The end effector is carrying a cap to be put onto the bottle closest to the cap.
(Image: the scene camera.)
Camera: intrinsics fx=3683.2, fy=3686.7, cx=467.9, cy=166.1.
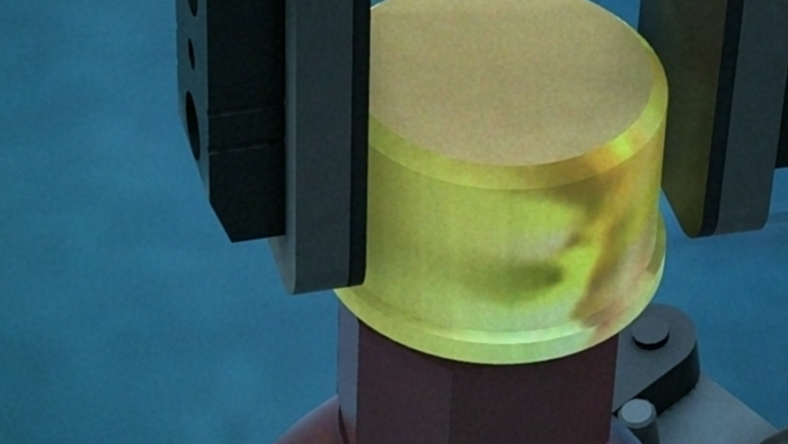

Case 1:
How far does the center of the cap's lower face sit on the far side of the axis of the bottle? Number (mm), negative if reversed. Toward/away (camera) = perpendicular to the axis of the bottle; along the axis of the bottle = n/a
-1.4
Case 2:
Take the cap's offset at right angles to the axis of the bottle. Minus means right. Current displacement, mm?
-0.9 mm
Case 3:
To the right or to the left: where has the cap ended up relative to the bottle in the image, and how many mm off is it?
To the right, 0.9 mm
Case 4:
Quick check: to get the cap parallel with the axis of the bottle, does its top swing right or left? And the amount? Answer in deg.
1° left
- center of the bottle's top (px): (481,275)
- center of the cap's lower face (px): (491,252)
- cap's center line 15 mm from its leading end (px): (500,131)
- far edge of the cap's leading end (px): (497,141)
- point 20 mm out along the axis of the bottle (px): (489,115)
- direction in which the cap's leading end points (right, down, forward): [-0.05, 0.76, 0.64]
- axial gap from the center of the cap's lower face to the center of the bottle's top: 4.3 mm
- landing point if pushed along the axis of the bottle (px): (489,285)
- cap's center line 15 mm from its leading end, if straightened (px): (497,131)
